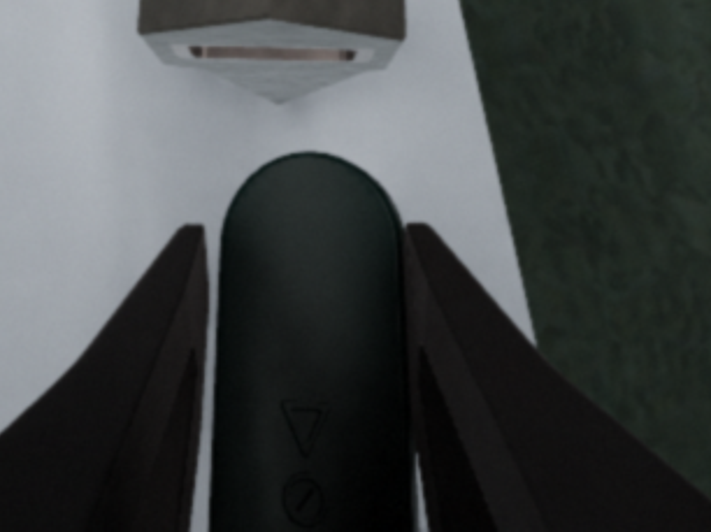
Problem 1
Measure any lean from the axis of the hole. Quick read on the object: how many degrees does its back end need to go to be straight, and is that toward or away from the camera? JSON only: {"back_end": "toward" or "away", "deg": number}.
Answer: {"back_end": "away", "deg": 2}
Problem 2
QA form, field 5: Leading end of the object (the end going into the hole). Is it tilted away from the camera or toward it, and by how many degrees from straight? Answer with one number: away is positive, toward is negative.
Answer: 2°
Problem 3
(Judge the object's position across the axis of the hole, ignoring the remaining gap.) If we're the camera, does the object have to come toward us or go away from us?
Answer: away from us
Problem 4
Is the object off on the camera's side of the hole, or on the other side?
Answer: the camera's side
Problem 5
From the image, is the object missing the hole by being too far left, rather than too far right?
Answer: No
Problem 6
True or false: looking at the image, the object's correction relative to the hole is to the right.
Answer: False
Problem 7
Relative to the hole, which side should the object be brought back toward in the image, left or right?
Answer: Left
